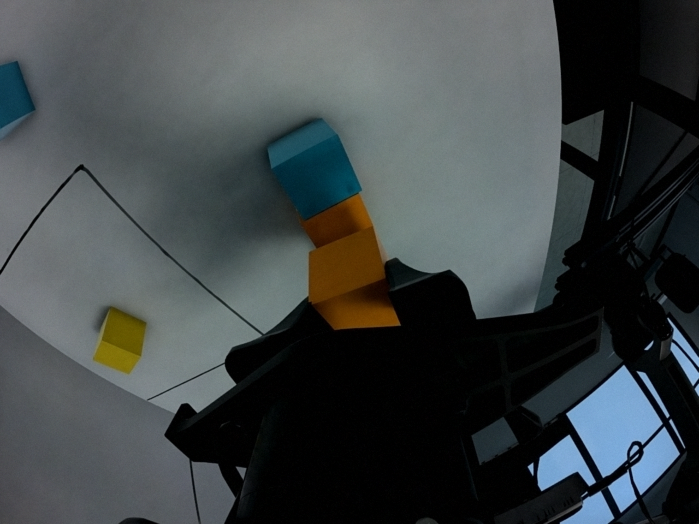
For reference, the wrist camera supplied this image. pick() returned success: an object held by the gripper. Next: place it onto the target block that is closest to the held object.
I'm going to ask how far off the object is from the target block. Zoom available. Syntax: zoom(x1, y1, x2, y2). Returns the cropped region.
zoom(270, 150, 450, 330)
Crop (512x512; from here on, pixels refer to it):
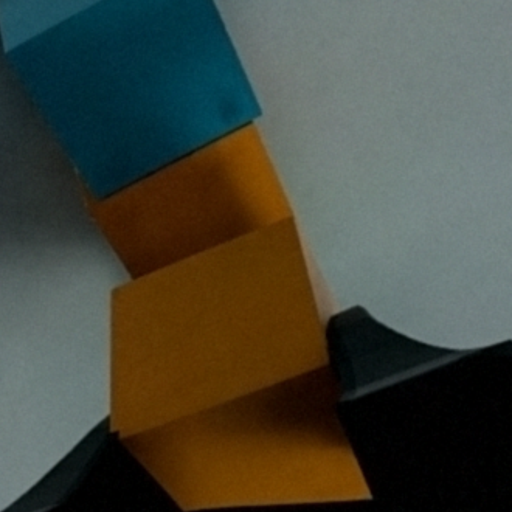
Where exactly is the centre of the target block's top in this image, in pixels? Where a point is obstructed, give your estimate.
(204, 230)
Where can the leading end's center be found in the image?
(239, 317)
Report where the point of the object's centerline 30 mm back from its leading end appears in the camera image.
(255, 426)
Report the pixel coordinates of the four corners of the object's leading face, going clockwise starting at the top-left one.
(110, 289), (292, 214), (356, 343), (194, 402)
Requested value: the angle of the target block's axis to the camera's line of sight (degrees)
38.4°
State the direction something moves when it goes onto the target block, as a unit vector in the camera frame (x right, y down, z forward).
[-0.29, -0.63, 0.72]
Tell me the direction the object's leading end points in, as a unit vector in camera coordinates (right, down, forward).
[-0.09, -0.68, 0.73]
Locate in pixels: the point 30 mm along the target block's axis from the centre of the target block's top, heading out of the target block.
(245, 313)
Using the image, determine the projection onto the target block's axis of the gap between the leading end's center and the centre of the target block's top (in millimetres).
23.6 mm
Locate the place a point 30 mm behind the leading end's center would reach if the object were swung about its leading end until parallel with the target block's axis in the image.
(287, 418)
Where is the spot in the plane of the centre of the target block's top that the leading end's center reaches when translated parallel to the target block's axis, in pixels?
(208, 252)
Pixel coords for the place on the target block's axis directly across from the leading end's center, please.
(236, 294)
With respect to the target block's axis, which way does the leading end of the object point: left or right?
Right
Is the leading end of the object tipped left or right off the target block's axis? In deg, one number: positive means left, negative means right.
-11.5
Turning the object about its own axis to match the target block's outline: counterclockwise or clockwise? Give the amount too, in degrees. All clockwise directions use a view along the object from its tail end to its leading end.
Clockwise, 2.4°
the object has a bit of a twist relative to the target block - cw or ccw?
ccw
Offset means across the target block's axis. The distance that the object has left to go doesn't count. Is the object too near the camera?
No
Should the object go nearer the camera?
Yes
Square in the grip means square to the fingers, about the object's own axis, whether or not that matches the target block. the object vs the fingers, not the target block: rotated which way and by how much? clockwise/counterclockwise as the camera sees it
counterclockwise, 2.1°
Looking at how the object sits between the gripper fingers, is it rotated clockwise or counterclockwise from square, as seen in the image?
Counterclockwise
